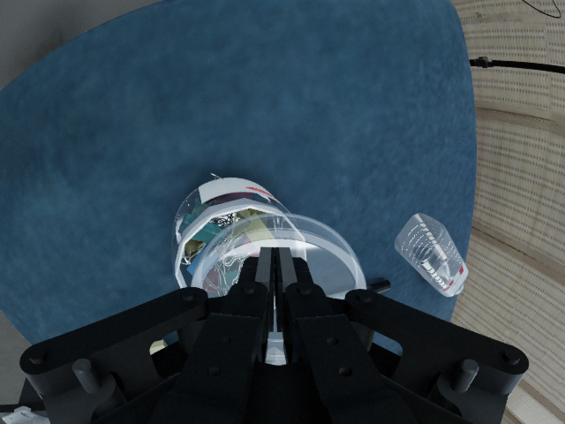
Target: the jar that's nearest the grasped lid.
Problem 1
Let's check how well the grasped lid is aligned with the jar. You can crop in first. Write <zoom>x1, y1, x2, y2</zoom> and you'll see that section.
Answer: <zoom>100, 130, 390, 420</zoom>
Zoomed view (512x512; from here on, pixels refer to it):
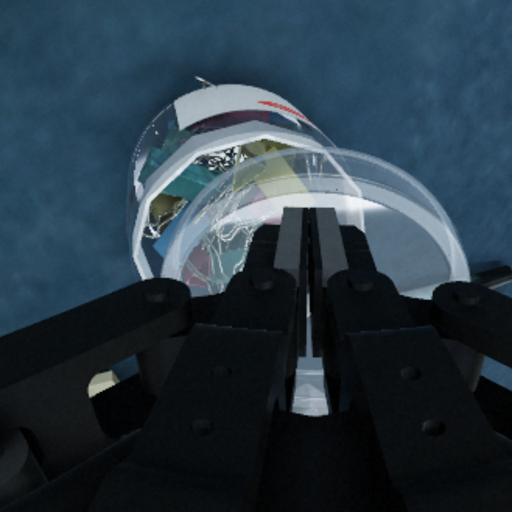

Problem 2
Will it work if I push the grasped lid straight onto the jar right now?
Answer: Not yet. Swing the grasped lid's back end 19° right and 7° to the far side, pivoting on its leading end. Move the grasped lid 14.3 mm left and 6.1 mm to the near side. Then push it straight on.
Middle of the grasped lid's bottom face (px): [315, 280]
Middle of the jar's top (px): [255, 250]
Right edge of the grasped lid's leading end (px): [455, 235]
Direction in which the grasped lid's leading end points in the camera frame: [-0.01, -0.36, 0.93]
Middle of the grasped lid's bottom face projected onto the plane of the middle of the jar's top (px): [294, 245]
